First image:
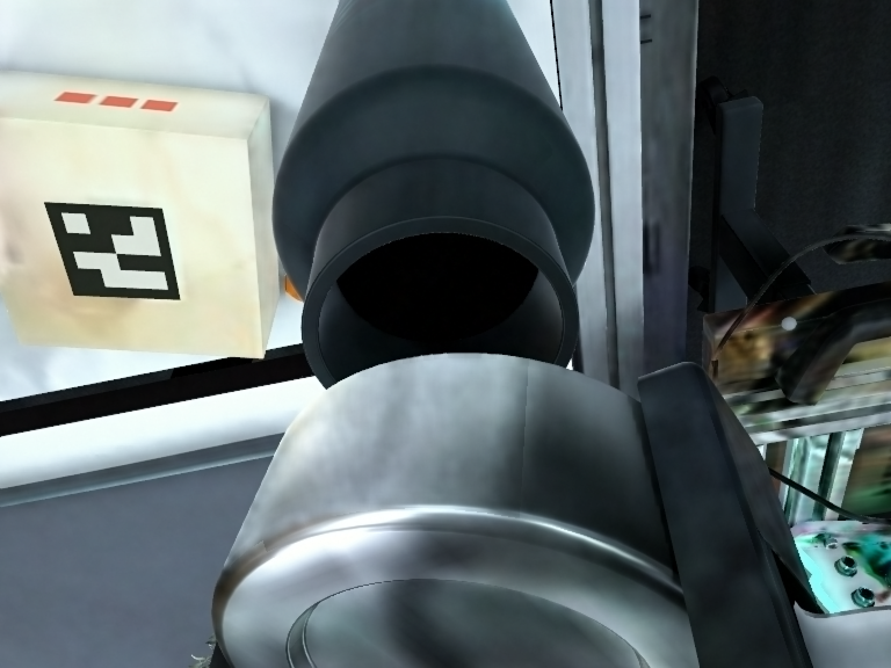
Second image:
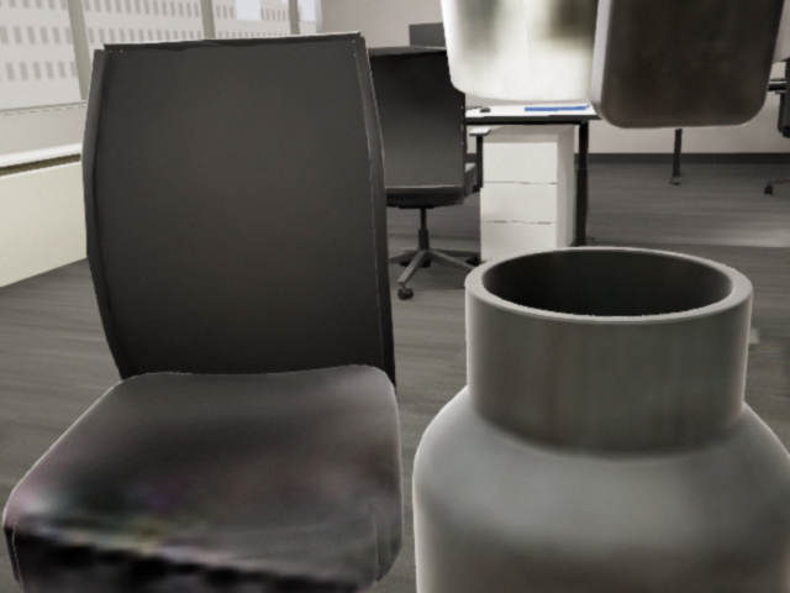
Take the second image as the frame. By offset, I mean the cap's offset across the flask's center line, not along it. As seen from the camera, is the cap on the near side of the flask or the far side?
far
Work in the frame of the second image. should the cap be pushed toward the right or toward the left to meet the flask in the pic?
toward the left
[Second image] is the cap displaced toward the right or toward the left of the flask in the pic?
toward the right
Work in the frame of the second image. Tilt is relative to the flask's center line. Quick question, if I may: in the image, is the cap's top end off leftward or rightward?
It is off 4.4° leftward.
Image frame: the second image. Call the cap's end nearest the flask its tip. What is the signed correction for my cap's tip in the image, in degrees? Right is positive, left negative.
-4.4°
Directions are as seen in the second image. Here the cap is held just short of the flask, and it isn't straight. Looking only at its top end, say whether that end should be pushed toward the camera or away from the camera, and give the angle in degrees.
Away from the camera, 9.5°
